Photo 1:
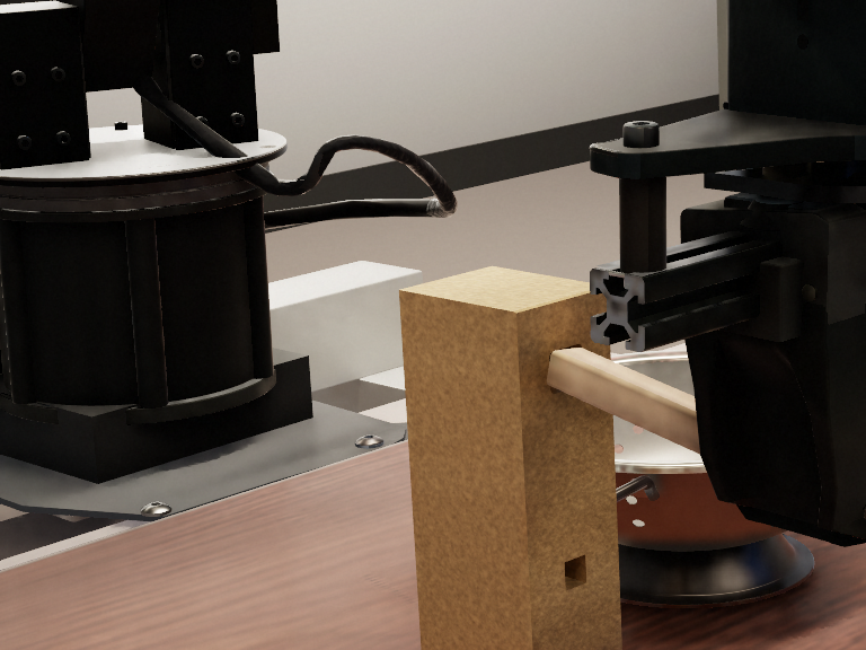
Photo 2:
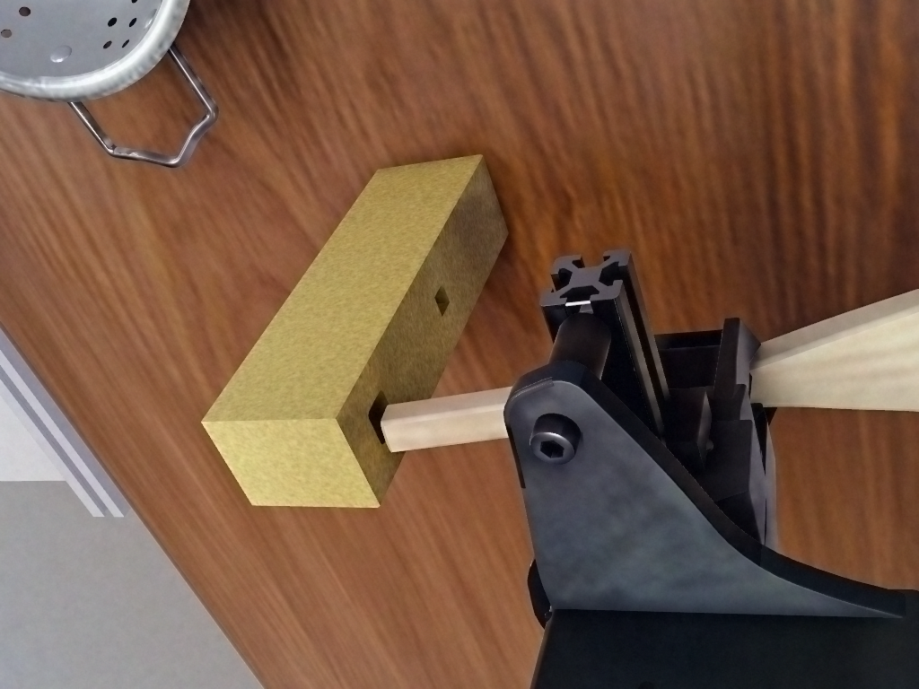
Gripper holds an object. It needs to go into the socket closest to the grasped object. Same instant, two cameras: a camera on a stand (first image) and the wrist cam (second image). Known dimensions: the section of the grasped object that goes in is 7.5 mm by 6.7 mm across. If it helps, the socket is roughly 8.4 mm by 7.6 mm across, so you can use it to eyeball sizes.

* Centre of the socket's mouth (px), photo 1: (566, 368)
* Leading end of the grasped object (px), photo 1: (561, 365)
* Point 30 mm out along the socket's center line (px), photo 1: (697, 396)
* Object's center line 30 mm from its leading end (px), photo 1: (690, 420)
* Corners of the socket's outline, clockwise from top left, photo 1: (548, 352), (582, 342), (584, 384), (550, 395)
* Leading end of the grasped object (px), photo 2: (386, 428)
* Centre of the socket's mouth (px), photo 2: (381, 417)
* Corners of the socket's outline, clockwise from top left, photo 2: (381, 387), (396, 419), (382, 446), (367, 414)
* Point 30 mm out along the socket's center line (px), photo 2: (527, 413)
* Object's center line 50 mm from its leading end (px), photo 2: (646, 396)
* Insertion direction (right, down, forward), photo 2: [-0.91, 0.05, 0.42]
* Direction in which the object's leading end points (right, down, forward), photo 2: [-0.94, 0.14, 0.30]
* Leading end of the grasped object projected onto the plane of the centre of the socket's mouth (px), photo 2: (383, 428)
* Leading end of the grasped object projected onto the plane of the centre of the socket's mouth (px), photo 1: (558, 364)
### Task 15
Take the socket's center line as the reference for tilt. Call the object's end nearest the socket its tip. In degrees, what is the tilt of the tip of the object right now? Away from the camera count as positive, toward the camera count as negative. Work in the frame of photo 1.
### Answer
-3°
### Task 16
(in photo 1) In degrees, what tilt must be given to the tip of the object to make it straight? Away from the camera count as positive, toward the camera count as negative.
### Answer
+3°
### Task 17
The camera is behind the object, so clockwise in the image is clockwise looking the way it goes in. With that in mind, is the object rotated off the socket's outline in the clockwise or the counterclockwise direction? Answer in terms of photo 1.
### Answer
It's rotated off in the clockwise direction.
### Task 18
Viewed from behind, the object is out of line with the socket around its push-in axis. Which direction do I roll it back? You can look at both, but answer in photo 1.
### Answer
Counterclockwise
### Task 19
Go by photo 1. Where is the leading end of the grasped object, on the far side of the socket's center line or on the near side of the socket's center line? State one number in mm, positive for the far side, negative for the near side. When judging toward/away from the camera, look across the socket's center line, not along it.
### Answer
-2.2
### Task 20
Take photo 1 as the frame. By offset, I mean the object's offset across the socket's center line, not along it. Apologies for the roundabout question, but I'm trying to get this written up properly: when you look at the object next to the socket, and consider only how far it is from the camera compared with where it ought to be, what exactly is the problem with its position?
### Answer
It's too close to the camera
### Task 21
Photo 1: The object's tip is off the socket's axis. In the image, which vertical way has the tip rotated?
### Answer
Up
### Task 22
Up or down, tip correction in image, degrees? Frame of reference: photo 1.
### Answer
Down 9°
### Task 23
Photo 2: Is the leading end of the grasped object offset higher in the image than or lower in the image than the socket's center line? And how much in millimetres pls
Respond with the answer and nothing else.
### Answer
Lower, 2.2 mm
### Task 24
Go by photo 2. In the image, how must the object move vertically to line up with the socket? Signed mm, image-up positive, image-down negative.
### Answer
+2.2 mm
